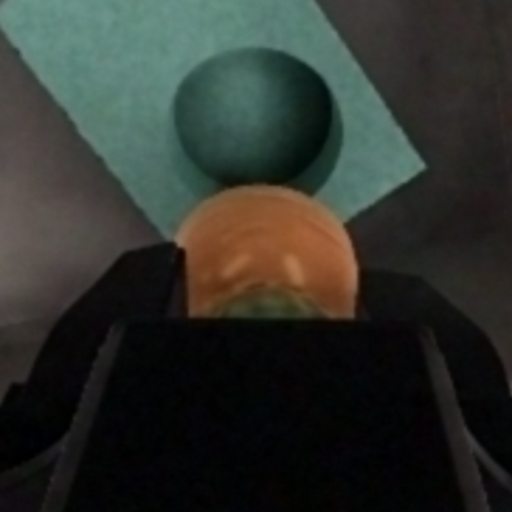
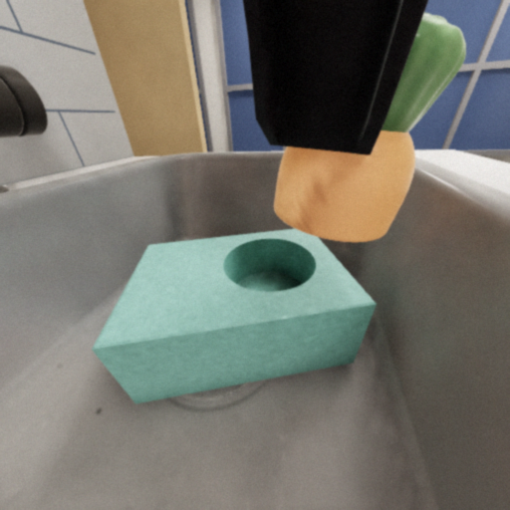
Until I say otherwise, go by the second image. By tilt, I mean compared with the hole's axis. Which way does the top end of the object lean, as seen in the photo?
Right
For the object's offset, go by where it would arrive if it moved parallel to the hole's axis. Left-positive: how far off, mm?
-21 mm
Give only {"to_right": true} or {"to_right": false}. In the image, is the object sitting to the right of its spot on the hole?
{"to_right": true}
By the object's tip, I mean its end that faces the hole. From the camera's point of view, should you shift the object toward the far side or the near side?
The far side
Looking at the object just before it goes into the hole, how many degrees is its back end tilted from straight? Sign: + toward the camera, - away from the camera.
+1.5°
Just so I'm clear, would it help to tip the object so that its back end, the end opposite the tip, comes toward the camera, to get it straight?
No
